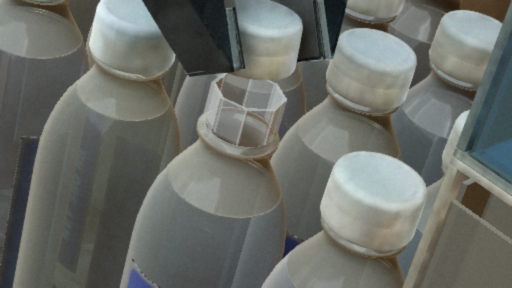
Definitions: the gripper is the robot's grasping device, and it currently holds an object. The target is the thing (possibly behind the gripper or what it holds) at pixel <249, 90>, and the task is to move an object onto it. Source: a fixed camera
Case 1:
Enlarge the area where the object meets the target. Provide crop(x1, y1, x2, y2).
crop(170, 0, 350, 180)
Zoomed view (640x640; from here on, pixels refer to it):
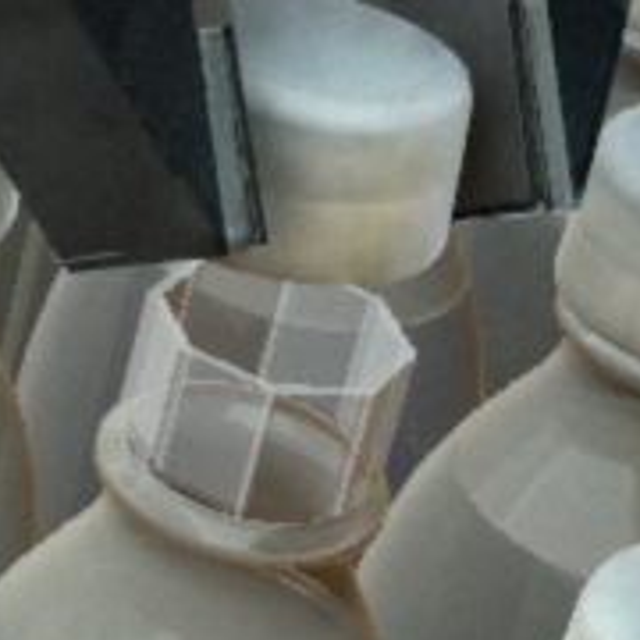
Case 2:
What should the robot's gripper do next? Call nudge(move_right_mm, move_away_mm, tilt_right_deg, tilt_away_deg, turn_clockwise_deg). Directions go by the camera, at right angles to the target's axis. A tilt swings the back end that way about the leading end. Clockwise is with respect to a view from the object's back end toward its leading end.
nudge(2.8, -5.4, 4, -5, 0)
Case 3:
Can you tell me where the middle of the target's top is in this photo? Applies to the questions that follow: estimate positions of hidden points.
(283, 323)
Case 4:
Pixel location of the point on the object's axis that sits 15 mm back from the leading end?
(309, 74)
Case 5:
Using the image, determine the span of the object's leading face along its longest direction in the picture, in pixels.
332 px
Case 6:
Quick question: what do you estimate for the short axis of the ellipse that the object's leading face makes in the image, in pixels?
129 px
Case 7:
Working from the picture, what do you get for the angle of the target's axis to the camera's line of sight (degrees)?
61 degrees
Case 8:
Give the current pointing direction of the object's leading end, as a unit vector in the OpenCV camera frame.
[-0.18, 0.88, 0.44]
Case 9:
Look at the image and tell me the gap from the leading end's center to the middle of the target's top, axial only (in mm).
8.6 mm
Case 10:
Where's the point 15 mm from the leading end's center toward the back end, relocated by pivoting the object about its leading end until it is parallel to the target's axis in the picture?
(318, 82)
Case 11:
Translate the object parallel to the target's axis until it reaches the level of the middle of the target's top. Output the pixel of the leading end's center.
(262, 290)
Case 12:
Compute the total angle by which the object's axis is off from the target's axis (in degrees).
6 degrees
